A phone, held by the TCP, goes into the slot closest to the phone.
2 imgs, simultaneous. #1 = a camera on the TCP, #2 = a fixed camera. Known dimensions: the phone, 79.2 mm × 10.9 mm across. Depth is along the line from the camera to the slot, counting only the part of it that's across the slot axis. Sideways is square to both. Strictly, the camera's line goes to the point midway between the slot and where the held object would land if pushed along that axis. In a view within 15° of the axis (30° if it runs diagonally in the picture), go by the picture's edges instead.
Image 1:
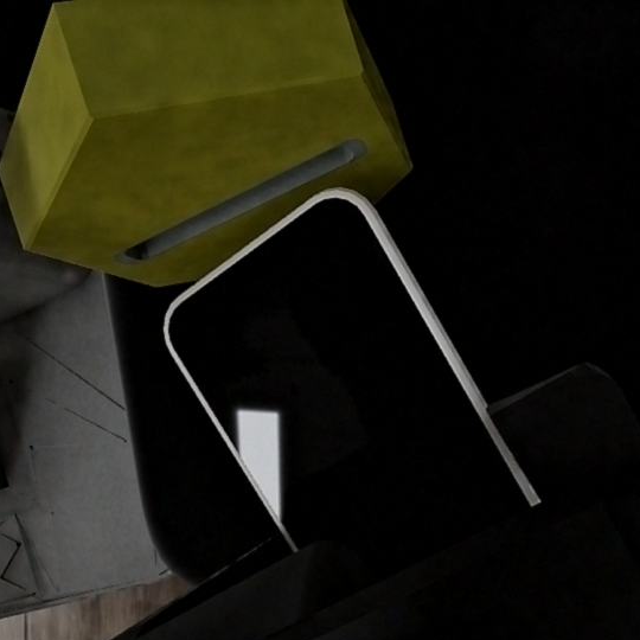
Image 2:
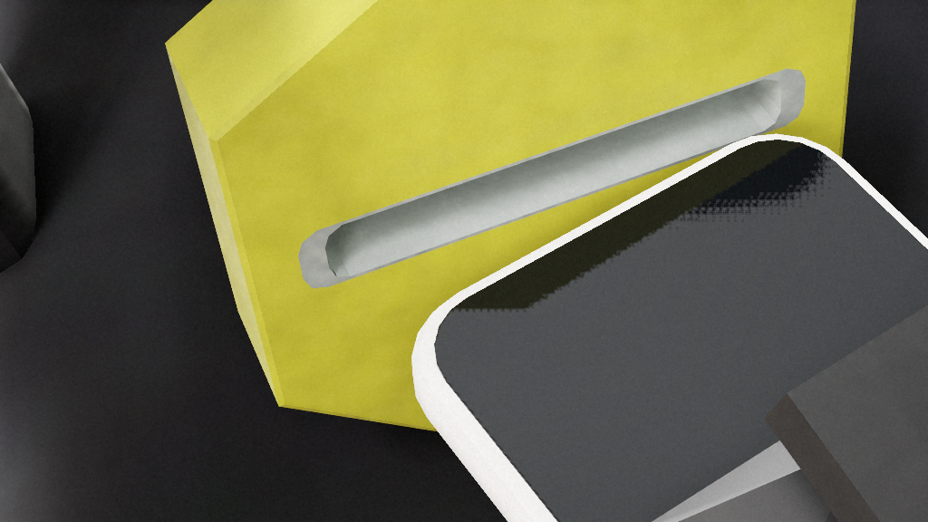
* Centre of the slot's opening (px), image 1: (233, 207)
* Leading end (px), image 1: (246, 248)
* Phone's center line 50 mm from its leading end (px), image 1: (329, 388)
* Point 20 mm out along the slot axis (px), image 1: (253, 269)
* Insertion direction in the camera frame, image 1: [-0.30, -0.95, -0.02]
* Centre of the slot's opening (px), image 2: (560, 176)
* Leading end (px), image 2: (593, 229)
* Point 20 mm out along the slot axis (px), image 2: (613, 257)
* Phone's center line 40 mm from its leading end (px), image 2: (757, 409)
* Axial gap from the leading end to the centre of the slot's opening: 13.0 mm
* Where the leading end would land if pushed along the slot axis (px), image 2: (559, 177)
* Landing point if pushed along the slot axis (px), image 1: (233, 208)

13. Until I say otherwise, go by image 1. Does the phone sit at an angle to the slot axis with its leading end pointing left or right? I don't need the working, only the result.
Left

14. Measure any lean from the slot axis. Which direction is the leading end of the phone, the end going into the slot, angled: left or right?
left

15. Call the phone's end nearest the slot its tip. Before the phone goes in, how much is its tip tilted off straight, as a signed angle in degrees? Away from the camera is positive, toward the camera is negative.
-3°

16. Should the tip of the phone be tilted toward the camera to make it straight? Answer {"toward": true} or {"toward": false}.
{"toward": false}

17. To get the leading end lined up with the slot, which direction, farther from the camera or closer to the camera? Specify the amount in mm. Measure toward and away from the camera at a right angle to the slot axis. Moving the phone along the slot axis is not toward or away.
Closer, 0.3 mm

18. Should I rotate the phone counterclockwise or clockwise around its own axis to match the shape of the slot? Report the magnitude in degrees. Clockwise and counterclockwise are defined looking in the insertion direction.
Counterclockwise, 1°

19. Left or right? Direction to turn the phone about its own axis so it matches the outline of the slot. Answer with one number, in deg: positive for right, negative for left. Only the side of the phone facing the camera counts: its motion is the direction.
-1
